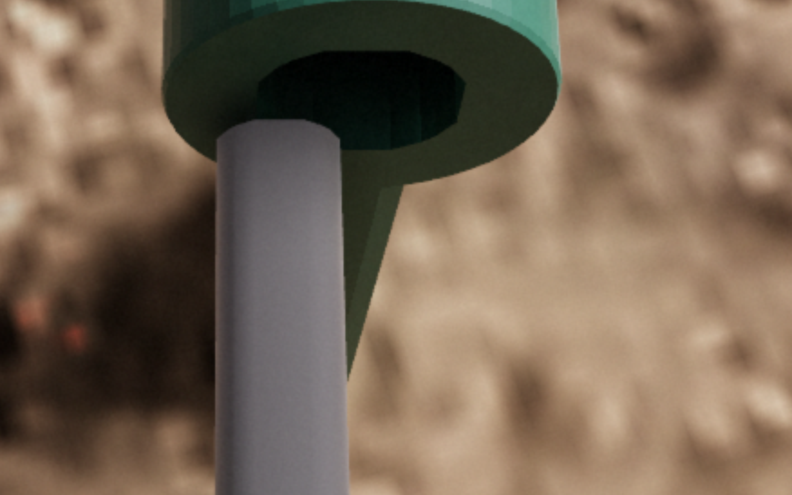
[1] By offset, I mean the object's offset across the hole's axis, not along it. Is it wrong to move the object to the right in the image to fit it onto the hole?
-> No

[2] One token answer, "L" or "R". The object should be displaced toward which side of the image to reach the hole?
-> R

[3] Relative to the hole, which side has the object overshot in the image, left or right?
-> Left

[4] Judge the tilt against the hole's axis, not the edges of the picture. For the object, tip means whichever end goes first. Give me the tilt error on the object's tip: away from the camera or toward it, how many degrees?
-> Away from the camera, 3.9°

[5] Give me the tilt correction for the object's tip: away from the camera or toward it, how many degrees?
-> Toward the camera, 3.9°

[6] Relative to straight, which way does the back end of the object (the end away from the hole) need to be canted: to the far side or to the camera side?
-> Far side

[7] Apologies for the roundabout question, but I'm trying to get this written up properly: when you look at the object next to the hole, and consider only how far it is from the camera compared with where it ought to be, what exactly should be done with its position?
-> Move it closer to the camera
